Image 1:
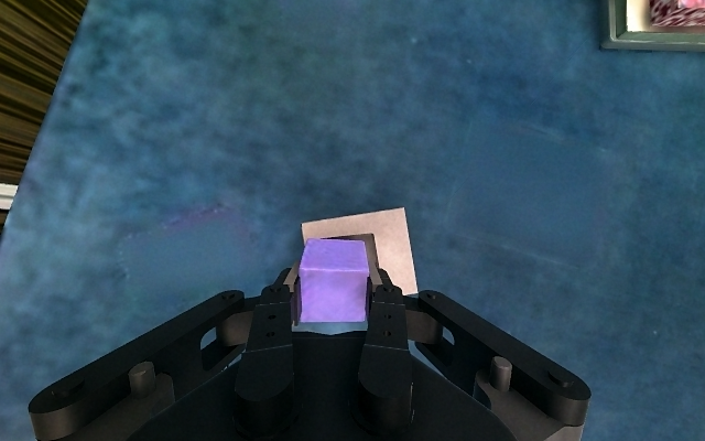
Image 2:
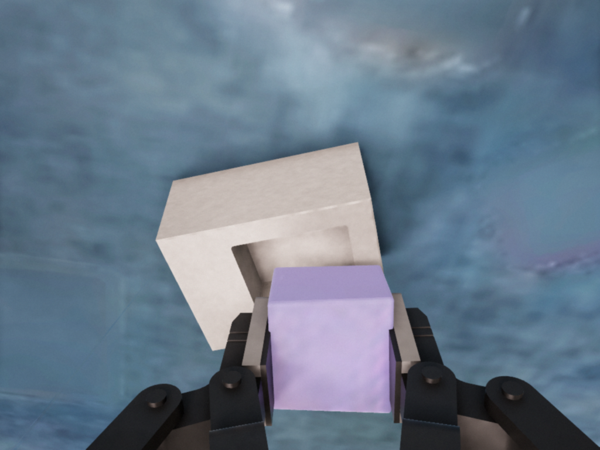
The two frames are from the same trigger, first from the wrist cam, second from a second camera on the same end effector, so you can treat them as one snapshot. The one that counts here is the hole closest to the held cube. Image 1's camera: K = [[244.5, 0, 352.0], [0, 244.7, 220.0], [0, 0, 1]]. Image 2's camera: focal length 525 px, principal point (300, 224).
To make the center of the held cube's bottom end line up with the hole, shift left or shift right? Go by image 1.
Right
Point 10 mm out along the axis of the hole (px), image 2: (301, 295)
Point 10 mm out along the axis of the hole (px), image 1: (349, 264)
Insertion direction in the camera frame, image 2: [-0.03, -0.62, 0.79]
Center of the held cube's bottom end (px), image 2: (328, 313)
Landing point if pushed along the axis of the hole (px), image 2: (325, 280)
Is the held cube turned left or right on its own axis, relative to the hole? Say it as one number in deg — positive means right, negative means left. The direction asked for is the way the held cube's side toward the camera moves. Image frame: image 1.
10
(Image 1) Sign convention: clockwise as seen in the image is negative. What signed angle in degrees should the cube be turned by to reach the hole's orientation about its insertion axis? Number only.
10
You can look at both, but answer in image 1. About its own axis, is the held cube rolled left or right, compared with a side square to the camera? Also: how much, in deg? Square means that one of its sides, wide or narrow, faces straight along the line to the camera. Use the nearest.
Left, 1°
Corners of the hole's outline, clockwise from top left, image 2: (230, 246), (346, 224), (363, 303), (260, 321)
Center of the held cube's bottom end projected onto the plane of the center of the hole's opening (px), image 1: (336, 259)
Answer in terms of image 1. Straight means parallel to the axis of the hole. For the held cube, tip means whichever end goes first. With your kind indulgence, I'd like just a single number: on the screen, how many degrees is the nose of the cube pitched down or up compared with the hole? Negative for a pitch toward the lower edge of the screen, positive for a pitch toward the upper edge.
+27°
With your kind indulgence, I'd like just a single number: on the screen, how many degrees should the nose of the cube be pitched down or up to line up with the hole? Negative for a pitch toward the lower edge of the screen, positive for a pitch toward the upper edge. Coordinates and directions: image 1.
-27°
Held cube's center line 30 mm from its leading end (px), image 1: (334, 291)
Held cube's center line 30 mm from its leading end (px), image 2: (329, 349)
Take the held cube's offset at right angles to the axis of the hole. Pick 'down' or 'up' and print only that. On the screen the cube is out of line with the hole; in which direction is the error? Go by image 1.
up
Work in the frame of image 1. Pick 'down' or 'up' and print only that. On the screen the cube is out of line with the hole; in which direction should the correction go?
down
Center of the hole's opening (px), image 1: (349, 262)
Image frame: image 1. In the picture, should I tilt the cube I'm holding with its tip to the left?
No
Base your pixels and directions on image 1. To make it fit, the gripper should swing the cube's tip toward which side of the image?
Right
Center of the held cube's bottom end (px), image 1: (335, 261)
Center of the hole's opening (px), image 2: (300, 276)
